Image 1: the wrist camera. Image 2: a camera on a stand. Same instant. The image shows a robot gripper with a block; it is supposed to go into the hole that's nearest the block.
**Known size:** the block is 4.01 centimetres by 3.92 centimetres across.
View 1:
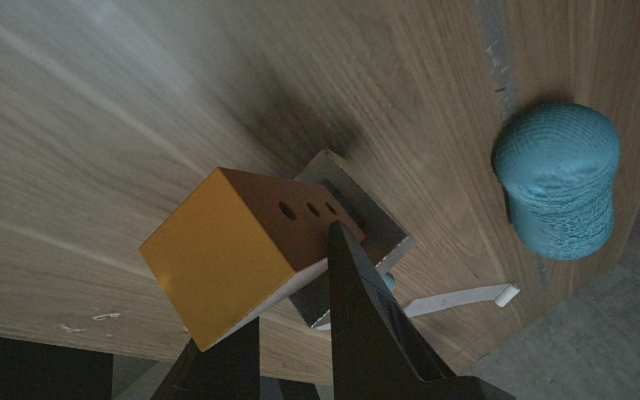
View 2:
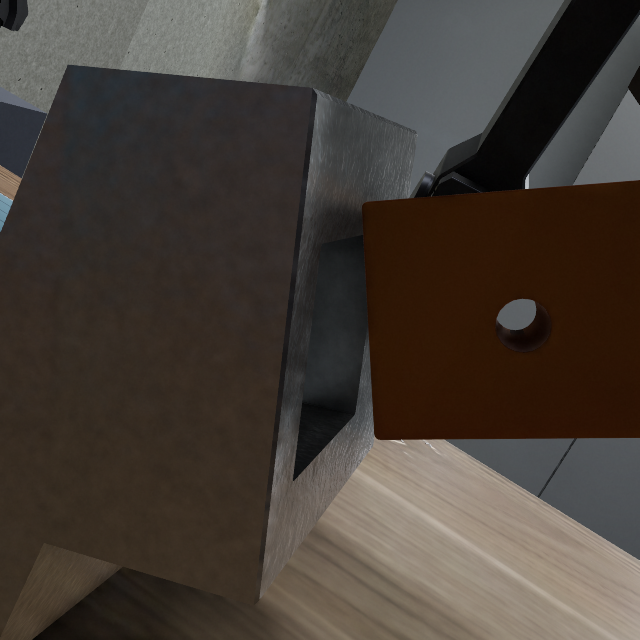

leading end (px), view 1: (320, 231)
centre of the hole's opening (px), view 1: (322, 221)
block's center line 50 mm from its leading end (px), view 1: (285, 240)
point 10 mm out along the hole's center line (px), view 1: (316, 219)
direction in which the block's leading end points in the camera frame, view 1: [0.32, 0.01, 0.95]
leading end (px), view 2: (384, 314)
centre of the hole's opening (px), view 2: (341, 343)
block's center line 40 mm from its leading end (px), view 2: (607, 303)
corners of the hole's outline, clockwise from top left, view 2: (321, 243), (380, 231), (355, 414), (292, 482)
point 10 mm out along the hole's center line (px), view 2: (392, 353)
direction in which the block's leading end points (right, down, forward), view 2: [-0.97, 0.04, 0.22]
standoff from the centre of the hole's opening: 7 mm
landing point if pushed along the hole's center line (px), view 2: (350, 308)
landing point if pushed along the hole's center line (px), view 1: (324, 233)

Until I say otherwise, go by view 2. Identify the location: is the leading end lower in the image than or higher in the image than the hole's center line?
higher

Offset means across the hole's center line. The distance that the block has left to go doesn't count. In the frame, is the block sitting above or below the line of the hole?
Above

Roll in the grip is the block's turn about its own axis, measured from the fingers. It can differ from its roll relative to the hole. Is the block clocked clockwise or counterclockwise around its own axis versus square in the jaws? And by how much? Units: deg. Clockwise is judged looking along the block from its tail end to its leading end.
counterclockwise, 15°

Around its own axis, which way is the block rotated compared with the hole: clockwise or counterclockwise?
clockwise

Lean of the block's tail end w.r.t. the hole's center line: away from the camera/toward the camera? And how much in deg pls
away, 3°

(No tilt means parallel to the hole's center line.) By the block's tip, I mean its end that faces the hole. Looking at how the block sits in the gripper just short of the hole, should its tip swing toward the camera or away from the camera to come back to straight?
Its tip should swing 3° away from the camera.

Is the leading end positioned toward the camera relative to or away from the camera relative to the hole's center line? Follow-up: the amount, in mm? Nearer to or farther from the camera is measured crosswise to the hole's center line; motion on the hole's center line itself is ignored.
away, 2 mm

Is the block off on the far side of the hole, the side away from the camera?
Yes

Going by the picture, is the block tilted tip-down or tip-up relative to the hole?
tip-down

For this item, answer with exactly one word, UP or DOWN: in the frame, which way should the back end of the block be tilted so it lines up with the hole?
DOWN

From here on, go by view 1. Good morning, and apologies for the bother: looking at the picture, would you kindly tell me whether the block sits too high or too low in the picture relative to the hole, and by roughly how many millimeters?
Too low, by 6 mm

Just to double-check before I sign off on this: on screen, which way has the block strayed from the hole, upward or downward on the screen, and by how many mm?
Downward, 6 mm
